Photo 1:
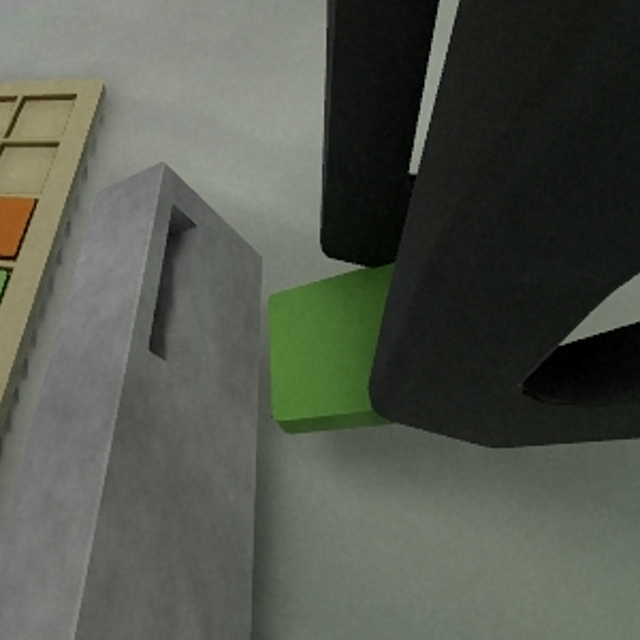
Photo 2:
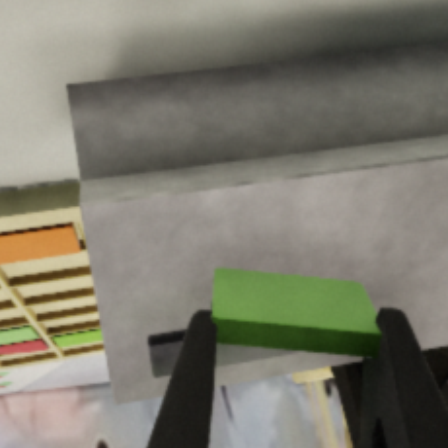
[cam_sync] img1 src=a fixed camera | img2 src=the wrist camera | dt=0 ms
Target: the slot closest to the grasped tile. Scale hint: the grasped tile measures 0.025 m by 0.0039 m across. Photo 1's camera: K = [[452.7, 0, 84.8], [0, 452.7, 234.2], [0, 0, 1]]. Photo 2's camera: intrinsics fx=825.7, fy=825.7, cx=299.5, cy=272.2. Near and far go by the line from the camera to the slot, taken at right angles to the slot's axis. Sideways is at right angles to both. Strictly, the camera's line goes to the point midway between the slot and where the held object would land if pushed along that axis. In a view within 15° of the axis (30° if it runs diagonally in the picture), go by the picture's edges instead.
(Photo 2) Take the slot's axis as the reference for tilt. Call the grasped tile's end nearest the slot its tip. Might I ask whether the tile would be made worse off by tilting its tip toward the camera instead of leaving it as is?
No
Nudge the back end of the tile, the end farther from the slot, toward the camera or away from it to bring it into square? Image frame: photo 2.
Away from it
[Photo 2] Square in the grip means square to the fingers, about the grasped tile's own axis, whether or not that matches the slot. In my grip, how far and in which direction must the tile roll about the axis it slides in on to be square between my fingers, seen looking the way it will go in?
2.2° counterclockwise
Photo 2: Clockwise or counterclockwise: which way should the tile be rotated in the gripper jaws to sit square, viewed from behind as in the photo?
Counterclockwise
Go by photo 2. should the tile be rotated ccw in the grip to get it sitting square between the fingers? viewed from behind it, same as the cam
yes
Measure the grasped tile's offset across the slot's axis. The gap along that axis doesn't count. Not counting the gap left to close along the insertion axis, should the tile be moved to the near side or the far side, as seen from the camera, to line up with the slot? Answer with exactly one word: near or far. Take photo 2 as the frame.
far
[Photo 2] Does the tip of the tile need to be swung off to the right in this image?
No.
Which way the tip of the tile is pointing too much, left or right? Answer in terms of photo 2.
It points too much to the right.
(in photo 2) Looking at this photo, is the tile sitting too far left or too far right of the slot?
It's sitting too far right.
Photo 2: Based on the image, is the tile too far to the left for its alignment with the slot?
No
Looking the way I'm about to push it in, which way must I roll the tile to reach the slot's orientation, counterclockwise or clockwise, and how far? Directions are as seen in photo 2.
Counterclockwise, 12.4°.
